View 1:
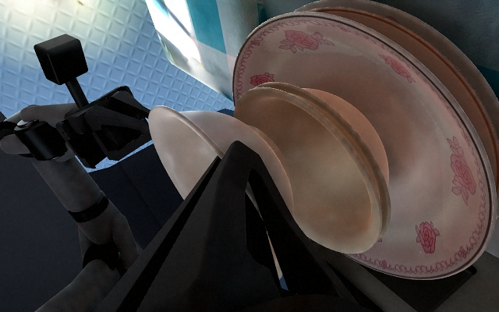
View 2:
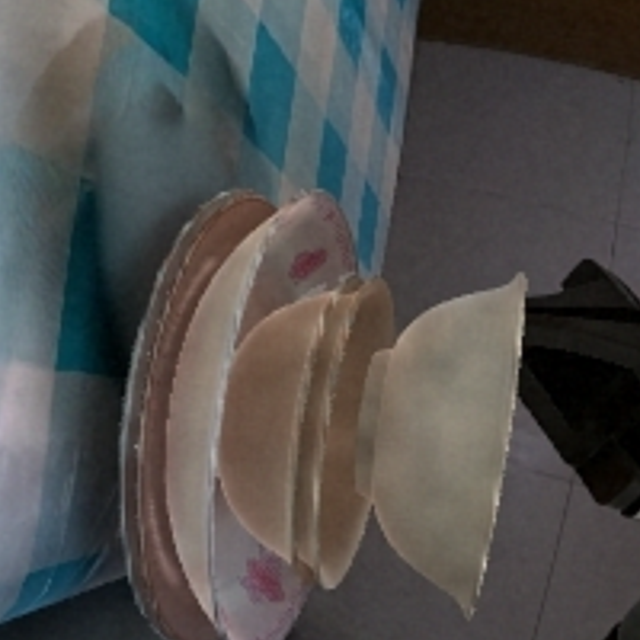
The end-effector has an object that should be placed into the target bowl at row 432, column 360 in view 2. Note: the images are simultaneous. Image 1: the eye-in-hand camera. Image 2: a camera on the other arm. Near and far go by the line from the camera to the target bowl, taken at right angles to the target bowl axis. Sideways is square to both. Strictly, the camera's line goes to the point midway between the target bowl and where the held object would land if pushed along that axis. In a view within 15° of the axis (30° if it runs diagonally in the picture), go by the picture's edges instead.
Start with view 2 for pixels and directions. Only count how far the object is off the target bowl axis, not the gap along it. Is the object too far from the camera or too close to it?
Too close to the camera, by 21.5 mm.
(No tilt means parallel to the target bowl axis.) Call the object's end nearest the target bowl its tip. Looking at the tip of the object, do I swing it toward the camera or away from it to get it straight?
Away
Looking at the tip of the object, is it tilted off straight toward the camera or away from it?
Toward
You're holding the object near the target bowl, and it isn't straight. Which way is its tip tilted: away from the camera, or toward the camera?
toward
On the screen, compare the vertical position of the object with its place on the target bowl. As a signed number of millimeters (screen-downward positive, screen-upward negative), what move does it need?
+3.9 mm
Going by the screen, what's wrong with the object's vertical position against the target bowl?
It's high
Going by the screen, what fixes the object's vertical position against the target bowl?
Bring it lower
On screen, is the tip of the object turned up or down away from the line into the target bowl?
down
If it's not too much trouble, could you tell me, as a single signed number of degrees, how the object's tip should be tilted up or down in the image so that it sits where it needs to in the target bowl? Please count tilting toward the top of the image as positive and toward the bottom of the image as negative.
+2.2°
